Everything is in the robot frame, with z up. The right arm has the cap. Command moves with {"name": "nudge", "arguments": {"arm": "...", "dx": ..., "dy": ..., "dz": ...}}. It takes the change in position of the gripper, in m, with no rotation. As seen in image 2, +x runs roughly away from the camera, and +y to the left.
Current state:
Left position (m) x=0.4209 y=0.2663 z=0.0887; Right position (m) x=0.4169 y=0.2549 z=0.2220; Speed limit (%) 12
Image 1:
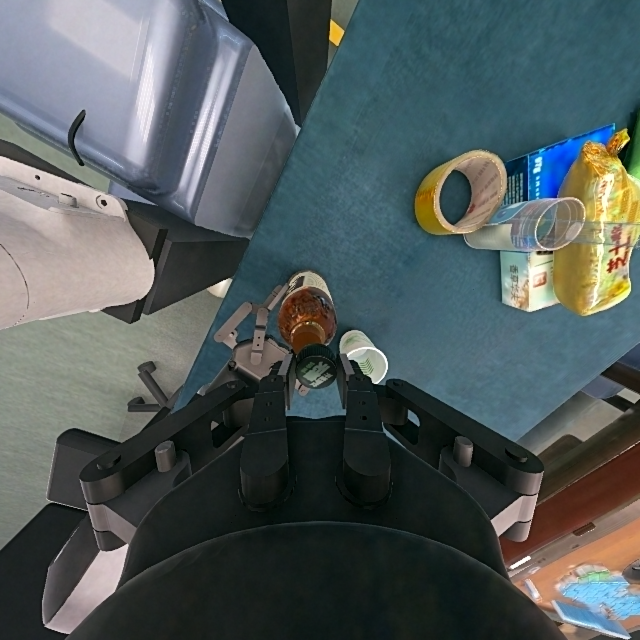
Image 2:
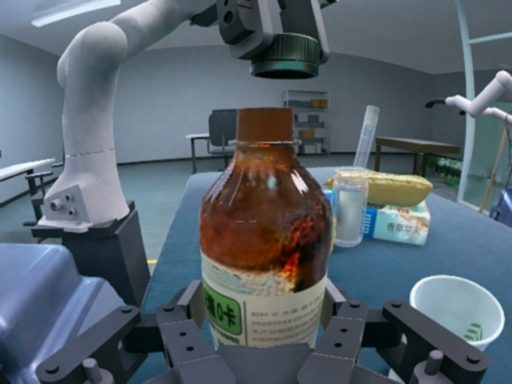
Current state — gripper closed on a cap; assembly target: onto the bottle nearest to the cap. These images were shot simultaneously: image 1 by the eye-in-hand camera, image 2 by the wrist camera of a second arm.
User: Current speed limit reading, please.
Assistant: 12%
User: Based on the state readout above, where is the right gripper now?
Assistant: x=0.4169 y=0.2549 z=0.2220
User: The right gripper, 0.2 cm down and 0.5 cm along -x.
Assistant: {"name": "nudge", "arguments": {"arm": "right", "dx": -0.0050, "dy": 0.0000, "dz": -0.0020}}
